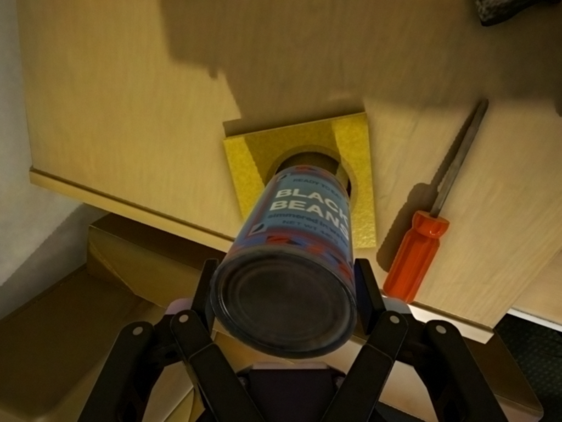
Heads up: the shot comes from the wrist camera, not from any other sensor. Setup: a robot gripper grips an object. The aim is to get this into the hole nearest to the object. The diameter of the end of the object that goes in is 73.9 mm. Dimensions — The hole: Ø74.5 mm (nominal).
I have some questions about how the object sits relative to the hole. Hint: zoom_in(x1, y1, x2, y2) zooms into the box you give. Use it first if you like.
zoom_in(210, 70, 500, 360)
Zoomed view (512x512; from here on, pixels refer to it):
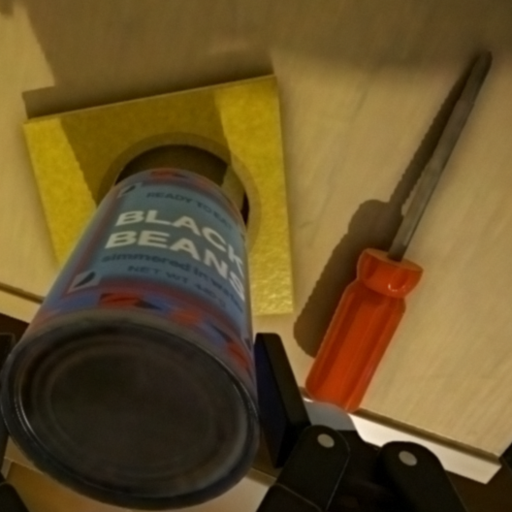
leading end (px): (167, 241)
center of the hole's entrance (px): (176, 215)
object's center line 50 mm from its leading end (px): (153, 299)
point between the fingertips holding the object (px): (135, 332)
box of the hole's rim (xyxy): [107, 144, 249, 279]
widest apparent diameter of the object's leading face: 154 px
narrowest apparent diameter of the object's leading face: 136 px
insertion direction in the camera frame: [0.20, -0.38, 0.90]
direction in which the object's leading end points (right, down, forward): [0.19, -0.47, 0.86]
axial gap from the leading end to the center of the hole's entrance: 26.1 mm
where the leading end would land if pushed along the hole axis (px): (173, 222)
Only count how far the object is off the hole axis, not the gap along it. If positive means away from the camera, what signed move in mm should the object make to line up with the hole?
-4.3 mm
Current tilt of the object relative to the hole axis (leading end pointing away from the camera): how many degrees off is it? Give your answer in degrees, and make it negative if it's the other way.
-5
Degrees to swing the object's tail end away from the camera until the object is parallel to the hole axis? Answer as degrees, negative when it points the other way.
-5
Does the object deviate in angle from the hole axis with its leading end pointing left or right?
left
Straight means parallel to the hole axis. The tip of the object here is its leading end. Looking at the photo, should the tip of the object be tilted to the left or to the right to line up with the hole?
To the right.
